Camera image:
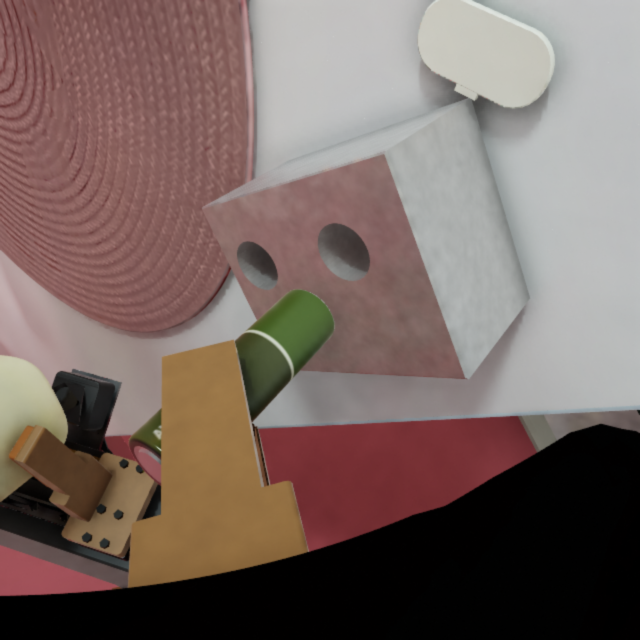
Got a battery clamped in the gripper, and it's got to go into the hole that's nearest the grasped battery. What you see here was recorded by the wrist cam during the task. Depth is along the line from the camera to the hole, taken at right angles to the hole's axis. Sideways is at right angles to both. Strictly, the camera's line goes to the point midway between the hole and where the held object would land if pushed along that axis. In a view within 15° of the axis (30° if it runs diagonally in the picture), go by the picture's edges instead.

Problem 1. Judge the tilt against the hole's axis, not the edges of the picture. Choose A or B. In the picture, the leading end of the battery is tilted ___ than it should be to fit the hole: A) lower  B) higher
B
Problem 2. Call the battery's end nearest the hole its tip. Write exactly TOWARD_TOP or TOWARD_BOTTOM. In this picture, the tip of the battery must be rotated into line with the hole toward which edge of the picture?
TOWARD_BOTTOM
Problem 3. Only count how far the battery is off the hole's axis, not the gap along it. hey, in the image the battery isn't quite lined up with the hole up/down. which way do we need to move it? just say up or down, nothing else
up
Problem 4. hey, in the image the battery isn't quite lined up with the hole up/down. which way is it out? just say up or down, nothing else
down
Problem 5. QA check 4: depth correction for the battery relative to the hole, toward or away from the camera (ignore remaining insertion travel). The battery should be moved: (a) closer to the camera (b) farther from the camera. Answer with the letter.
b
